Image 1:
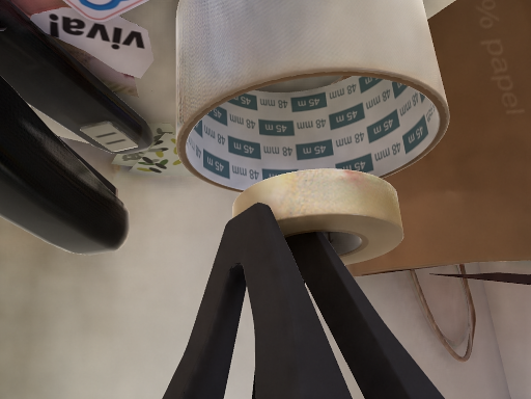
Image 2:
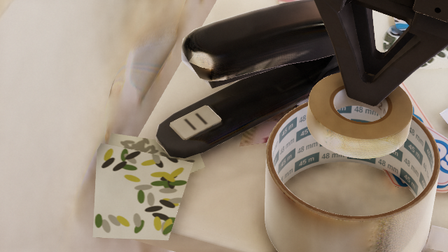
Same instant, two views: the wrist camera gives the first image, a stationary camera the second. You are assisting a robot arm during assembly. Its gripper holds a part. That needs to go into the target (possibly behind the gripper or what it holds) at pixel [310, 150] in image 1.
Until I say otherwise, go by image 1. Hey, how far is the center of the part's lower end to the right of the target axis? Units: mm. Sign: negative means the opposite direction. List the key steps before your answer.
Leading end at (313, 206), target at (310, 150)
Gap along the axis ≈ 18.6 mm
Pushed straight in, it lands at (307, 148)
Its miss has a component of 2.9 px left
Scale that way ≈ 3.27 px/mm
Offset = 2.9 / 3.27 = 0.9 mm
Answer: -0.9
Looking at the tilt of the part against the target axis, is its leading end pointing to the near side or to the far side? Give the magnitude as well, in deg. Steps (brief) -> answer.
If it were straight, the part would be seen about 72° from end-on
It's seen about 67° from end-on
Its tail end leans 72 - 67 = 5° to the near side, so its leading end points to the far side
Answer: Far side, 5 deg
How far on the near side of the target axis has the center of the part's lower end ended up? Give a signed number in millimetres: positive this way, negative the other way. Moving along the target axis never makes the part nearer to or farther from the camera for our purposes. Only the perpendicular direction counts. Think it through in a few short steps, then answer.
Image 1: leading end at (313, 206), target at (310, 150)
Image 2: leading end at (357, 123), target at (352, 154)
Let g be the gap along the axis, d the offset away from image 1's camera, and s the offset to the right in image 1
s ≈ -0.9 mm
In image 1 it looks 16.1 mm out along the axis: 0.9 g + 0.43 d = 16.1
In image 2 it looks 0.8 mm across the axis (right is positive): -0.82 d + 0.58 s = 0.8
Solving: g = 18.7 mm, d = -1.6 mm
Answer: 1.6
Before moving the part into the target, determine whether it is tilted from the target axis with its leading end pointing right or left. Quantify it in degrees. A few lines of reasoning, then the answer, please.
Leading end at (313, 206)
10 mm back along its center line: (316, 238)
If it were straight, that would be at (317, 239)
The difference has a component of 1.0 px left
At about 3.55 px/mm, that's 1.0 / 3.55 = 0.3 mm
Its tail end leans asin(0.3 / 10) = 2° that way, so its leading end points right
Answer: Right, 2 deg
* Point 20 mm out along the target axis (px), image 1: (317, 212)
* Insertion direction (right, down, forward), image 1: [-0.07, -0.94, 0.34]
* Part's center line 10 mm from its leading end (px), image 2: (360, 107)
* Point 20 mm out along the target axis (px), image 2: (355, 124)
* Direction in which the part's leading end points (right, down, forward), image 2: [-0.05, 0.74, 0.67]
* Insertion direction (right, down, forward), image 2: [0.01, 0.70, 0.71]
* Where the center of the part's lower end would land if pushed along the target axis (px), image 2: (354, 151)
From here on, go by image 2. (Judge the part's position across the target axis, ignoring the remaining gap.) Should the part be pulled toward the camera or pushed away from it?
pulled
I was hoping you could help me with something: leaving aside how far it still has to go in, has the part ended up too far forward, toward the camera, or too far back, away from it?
back
